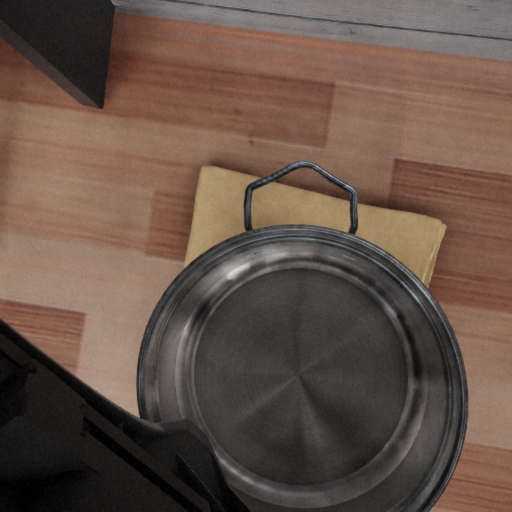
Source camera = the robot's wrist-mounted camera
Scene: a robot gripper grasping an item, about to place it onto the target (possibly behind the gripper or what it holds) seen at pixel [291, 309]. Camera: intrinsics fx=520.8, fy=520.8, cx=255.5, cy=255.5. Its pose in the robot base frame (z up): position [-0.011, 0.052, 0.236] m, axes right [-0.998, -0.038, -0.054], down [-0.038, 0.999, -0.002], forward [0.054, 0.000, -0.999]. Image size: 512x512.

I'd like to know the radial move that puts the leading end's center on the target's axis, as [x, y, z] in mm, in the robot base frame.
[2.8, -18.6, 0.0]

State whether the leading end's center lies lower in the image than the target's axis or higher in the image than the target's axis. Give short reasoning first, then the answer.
Leading end at x=298, y=372, target at x=291, y=309
Gap along the axis ≈ 39.6 mm
Pushed straight on, it lands at x=295, y=352
Its miss has a component of 43.1 px down in the image
Scale that way ≈ 2.3 px/mm
Offset = 43.1 / 2.3 = 18.7 mm
Answer: Lower

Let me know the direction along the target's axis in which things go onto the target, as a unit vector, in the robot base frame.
[0.00, 0.00, -1.00]

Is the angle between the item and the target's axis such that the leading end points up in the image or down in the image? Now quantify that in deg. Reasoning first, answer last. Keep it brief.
Leading end at x=298, y=372
30 mm back along its center line: x=296, y=385
If it were straight, that would be at x=300, y=395
The difference has a component of 9.6 px up in the image
At about 3.32 px/mm, that's 9.6 / 3.32 = 2.9 mm
Its tail end leans asin(2.9 / 30) = 6° that way, so its leading end points down in the image
Answer: Down, 6 deg

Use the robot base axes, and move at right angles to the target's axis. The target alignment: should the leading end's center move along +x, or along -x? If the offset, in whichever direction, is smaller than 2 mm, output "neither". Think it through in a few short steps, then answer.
Move right ≈ -2.0 mm, along [-1.00, -0.04, 0.00]
Move down in the image ≈ -18.7 mm, along [-0.04, 1.00, 0.00]
x: -2.0 × -1.0 + -18.7 × -0.04 = 2.7 mm
Answer: +x

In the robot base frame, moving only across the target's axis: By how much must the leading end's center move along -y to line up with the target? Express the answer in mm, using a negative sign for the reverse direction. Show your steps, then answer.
Move right ≈ -2.0 mm, along [-1.00, -0.04, 0.00]
Move down in the image ≈ -18.7 mm, along [-0.04, 1.00, 0.00]
y: -2.0 × -0.04 + -18.7 × 1.0 = -18.6 mm
Answer: 18.6

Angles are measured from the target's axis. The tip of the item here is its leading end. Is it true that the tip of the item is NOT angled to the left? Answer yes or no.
yes

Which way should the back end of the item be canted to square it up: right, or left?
It should be canted right.

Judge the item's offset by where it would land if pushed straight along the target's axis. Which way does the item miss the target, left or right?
right

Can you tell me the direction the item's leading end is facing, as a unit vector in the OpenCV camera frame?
[0.10, 0.10, 0.99]
